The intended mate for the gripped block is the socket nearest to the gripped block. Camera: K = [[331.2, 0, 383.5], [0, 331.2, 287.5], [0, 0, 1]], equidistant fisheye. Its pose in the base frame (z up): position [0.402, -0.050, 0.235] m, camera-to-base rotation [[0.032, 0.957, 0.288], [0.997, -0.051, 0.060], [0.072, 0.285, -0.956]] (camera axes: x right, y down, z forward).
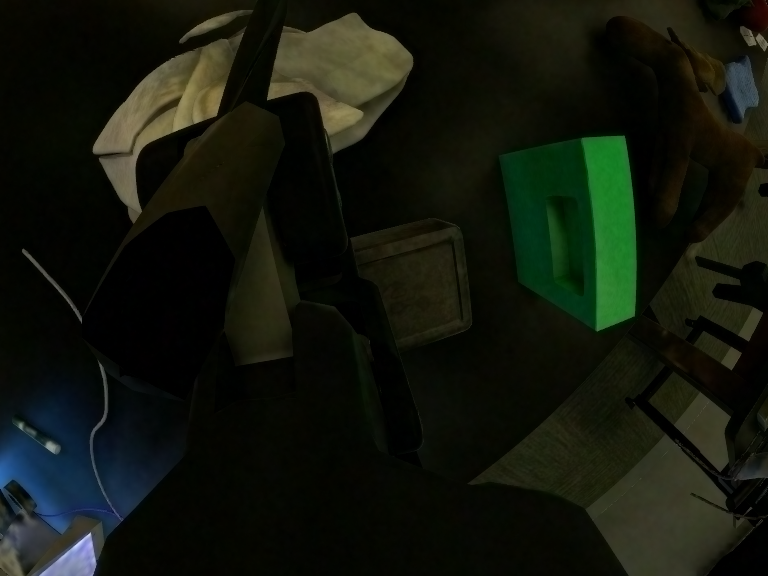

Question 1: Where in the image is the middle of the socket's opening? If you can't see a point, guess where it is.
[565, 244]
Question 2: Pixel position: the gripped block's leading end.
[457, 270]
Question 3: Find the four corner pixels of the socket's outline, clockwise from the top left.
[544, 194], [576, 196], [584, 298], [554, 282]
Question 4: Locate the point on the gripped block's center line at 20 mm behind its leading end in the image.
[419, 281]
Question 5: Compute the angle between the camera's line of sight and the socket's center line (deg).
58
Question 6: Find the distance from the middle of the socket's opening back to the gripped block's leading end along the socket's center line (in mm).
66
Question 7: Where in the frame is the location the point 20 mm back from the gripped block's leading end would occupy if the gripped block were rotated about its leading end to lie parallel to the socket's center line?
[417, 280]
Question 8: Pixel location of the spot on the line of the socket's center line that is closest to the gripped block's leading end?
[454, 271]
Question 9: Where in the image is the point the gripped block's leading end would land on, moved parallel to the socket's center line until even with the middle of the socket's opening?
[570, 242]
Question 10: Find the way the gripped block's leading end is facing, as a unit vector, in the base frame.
[-0.19, 0.97, -0.16]
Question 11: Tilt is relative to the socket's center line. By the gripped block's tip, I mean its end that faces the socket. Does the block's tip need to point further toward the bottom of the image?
Yes
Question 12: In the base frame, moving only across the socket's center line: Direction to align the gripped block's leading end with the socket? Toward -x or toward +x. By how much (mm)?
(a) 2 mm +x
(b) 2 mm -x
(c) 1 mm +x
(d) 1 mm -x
a
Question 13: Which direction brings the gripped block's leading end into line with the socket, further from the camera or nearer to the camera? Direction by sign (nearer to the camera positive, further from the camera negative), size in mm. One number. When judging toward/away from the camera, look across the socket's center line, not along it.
-6
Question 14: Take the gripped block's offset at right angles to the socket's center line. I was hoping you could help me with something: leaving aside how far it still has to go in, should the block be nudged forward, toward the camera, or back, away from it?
back
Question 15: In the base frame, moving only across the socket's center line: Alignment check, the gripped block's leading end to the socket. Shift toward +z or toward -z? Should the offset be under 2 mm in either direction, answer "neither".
-z
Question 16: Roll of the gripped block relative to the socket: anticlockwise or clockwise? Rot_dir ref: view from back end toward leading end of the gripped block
Clockwise
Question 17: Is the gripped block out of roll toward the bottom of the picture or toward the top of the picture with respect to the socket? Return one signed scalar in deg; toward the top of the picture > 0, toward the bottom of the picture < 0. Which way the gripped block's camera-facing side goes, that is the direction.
-5
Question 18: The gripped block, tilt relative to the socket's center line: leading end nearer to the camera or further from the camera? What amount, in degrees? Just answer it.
9° further
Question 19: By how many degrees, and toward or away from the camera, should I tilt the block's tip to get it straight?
9 degrees, toward the camera.
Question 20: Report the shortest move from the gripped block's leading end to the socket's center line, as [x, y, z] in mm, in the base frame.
[1.8, 0.4, -5.5]
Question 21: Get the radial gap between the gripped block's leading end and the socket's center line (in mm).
6
